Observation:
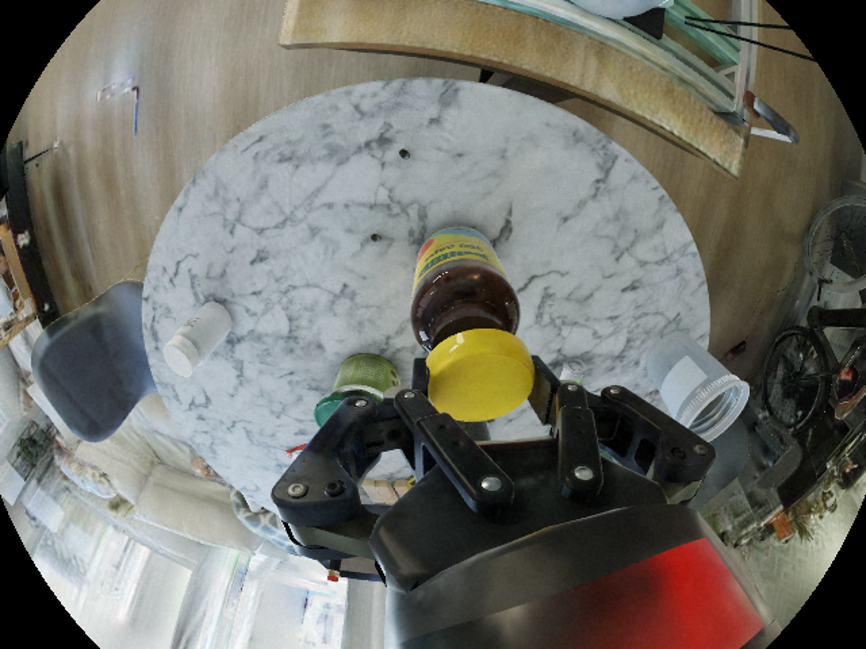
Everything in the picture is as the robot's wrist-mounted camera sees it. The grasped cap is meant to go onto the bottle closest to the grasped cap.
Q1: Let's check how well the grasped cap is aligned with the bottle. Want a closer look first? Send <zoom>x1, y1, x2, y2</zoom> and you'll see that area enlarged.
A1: <zoom>370, 190, 570, 390</zoom>
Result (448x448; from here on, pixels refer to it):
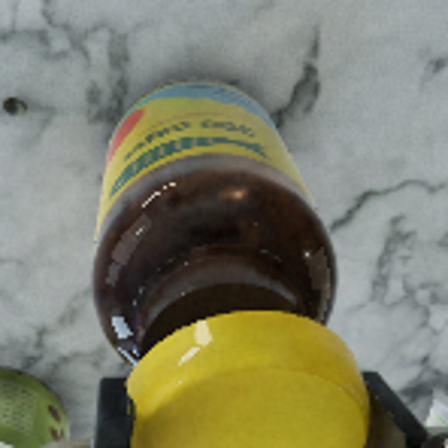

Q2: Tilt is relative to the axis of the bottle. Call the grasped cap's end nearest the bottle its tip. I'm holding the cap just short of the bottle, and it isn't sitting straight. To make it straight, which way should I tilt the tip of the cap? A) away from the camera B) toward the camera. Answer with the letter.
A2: A

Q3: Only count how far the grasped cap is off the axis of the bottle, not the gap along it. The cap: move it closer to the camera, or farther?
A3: Farther

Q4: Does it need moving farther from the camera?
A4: Yes.
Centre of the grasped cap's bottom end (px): (242, 404)
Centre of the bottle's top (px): (227, 361)
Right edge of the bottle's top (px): (316, 345)
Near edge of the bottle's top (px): (214, 283)
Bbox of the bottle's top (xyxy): [137, 282, 315, 429]
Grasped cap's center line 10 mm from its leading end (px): (248, 437)
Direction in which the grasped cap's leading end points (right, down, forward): [-0.03, -0.62, 0.78]
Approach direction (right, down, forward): [0.00, -0.52, 0.85]
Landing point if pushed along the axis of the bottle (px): (230, 331)
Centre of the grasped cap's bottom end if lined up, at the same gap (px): (239, 435)
